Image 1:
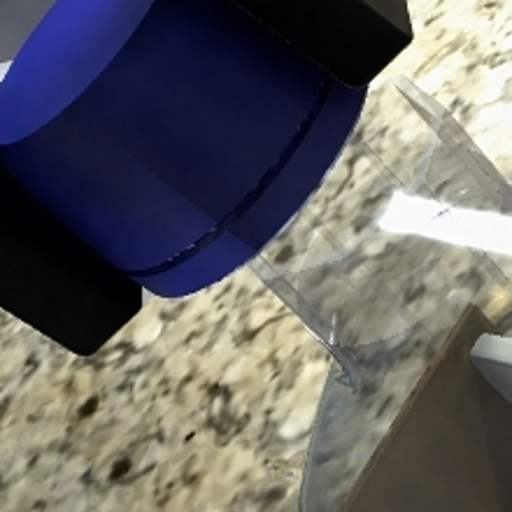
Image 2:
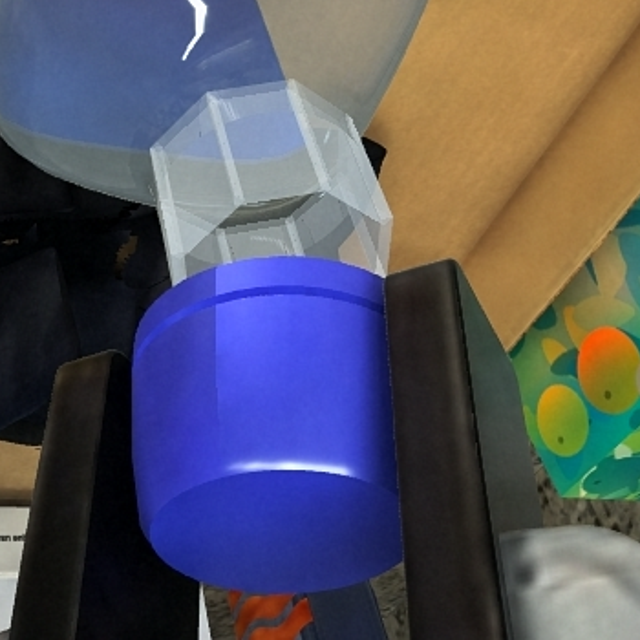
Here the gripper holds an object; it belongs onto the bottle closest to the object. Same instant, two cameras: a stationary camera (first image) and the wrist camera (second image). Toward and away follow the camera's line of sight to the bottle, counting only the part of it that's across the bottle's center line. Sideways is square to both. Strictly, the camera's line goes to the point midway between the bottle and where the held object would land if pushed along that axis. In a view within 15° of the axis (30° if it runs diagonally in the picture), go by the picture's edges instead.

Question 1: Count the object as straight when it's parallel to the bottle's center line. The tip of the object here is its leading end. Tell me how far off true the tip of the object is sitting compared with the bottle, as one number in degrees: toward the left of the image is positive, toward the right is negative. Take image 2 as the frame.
-12°
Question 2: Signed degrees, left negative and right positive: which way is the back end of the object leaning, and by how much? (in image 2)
-12°
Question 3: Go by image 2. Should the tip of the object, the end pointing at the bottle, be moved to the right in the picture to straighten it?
No
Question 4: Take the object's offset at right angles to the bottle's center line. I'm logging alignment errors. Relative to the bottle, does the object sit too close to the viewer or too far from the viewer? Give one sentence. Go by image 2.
It sits too far from the viewer.
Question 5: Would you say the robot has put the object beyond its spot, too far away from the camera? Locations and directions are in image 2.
Yes
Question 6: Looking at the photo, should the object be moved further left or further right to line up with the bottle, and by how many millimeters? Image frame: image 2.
Further right, 2.5 mm
